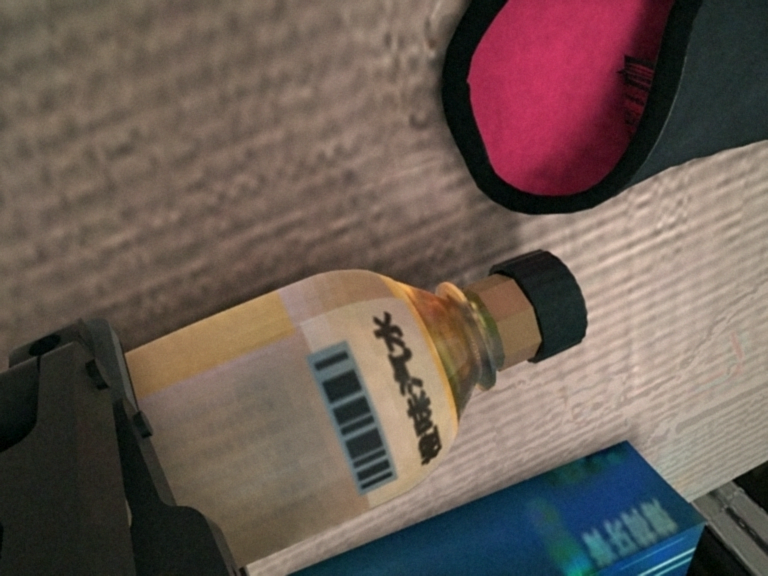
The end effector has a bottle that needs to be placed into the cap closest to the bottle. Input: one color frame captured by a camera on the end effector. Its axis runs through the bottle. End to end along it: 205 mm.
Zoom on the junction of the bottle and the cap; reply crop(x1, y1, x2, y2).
crop(170, 126, 620, 576)
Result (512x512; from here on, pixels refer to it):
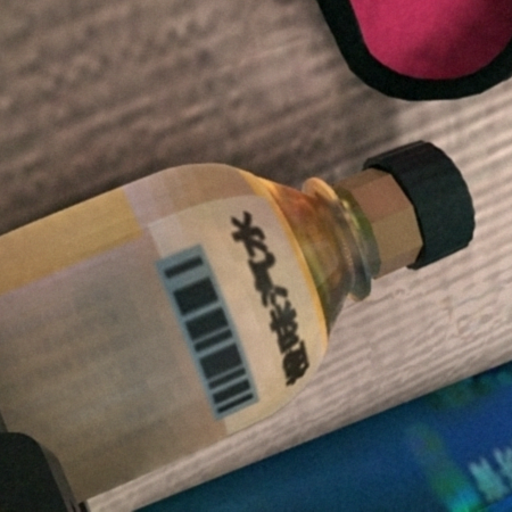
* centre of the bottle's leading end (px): (392, 214)
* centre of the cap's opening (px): (391, 213)
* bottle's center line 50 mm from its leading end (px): (213, 291)
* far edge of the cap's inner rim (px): (374, 220)
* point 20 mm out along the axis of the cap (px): (322, 241)
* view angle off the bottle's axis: 66.9°
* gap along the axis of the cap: 0.8 mm
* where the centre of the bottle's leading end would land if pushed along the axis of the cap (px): (395, 213)
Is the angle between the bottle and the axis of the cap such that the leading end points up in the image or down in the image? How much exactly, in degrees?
up, 1.1°
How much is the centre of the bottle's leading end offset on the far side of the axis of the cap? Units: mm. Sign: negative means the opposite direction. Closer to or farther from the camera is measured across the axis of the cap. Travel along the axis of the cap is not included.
-2.4
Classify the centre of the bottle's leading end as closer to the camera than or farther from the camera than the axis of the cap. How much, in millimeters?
closer, 2.4 mm
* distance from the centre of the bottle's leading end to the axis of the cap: 2.4 mm
